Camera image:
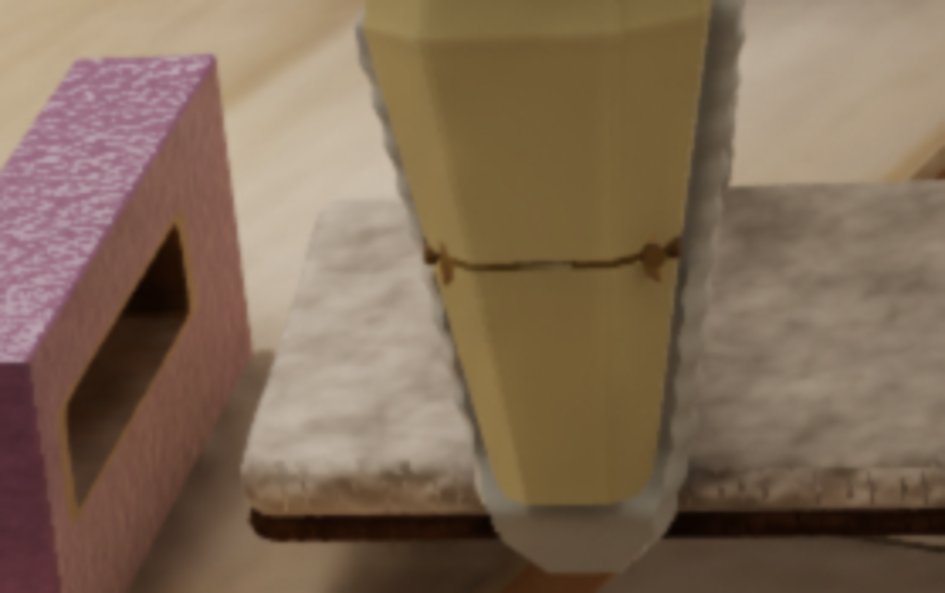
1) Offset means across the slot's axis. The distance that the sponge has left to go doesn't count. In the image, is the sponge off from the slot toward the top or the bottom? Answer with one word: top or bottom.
bottom
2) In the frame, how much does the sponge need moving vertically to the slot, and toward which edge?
1.5 mm, toward the top edge
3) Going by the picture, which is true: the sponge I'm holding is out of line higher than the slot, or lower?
lower
